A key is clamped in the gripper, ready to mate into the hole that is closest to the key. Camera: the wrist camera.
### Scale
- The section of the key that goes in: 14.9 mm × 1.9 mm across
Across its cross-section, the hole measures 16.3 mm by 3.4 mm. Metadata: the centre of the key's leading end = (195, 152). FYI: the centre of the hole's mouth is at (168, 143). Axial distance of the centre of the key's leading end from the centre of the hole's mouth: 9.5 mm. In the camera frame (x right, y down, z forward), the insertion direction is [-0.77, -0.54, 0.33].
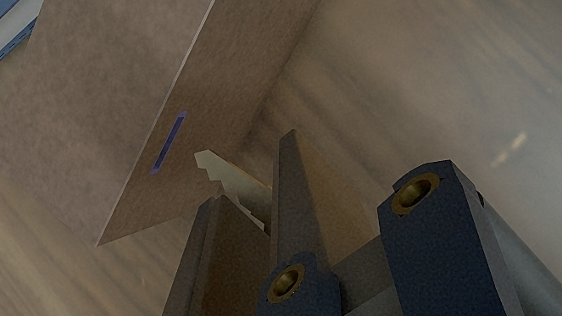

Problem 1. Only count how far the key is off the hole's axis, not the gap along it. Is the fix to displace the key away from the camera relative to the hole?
Yes
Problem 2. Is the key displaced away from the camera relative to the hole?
No
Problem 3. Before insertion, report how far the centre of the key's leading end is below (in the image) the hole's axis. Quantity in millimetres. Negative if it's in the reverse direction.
-2
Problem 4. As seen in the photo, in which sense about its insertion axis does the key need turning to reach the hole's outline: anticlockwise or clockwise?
anticlockwise
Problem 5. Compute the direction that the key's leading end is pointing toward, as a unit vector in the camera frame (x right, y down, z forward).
[-0.75, -0.55, 0.37]
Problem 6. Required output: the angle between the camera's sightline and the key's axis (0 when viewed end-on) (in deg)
67 deg
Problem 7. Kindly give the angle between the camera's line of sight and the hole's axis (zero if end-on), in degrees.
66 deg
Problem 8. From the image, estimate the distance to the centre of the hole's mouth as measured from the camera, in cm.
15.6 cm
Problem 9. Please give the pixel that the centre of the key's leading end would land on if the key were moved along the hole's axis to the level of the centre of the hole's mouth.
(168, 133)
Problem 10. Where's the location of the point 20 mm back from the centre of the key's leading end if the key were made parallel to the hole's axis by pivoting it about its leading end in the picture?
(258, 195)
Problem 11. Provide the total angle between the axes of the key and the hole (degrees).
2 deg
